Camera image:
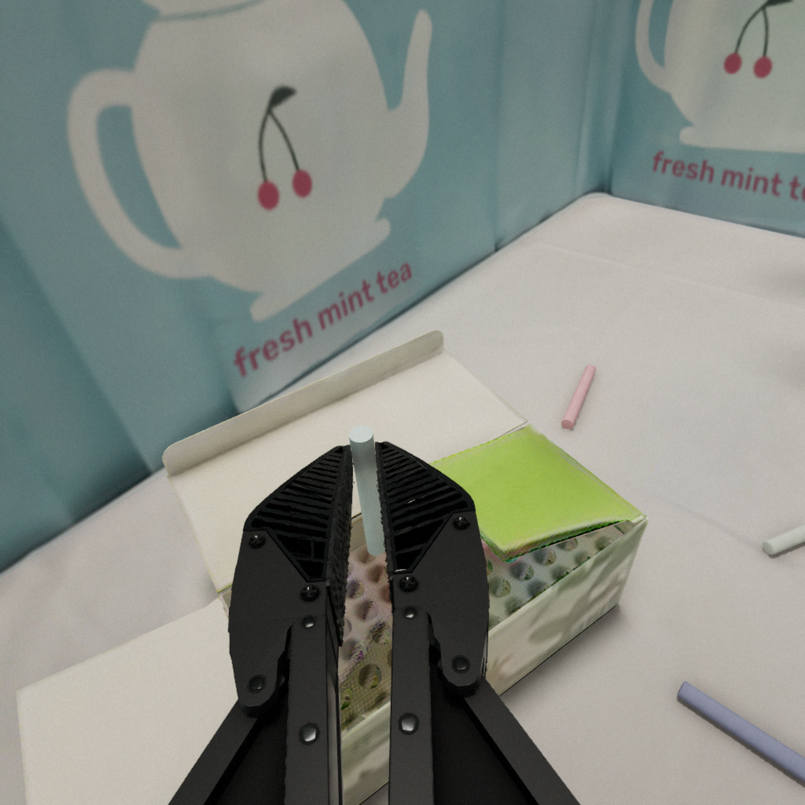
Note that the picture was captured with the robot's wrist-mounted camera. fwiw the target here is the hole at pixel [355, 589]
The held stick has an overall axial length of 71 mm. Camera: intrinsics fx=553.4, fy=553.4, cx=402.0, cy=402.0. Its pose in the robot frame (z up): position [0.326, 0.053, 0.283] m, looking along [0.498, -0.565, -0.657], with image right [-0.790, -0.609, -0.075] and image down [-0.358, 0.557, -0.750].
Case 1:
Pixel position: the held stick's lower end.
x=376, y=548
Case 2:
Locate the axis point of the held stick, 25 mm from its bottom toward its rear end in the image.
x=371, y=513
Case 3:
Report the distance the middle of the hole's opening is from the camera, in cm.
26.7 cm
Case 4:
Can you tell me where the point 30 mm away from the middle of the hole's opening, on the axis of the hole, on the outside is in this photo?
x=345, y=552
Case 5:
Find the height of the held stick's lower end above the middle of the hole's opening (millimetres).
22.4
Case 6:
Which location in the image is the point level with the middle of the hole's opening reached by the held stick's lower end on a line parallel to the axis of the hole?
x=381, y=576
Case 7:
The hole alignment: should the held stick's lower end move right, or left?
Left
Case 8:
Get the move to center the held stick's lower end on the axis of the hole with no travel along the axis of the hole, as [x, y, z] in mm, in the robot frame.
[5.7, 12.2, 0.0]
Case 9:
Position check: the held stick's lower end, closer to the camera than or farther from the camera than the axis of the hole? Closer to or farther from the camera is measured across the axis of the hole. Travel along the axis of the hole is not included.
Farther
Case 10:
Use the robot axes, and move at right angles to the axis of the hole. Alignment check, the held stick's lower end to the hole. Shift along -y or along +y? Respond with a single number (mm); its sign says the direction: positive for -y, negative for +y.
-12.2
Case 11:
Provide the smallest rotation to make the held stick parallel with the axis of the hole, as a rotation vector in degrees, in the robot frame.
[-1, 1, 0]
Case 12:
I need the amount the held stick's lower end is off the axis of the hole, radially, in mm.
13.4
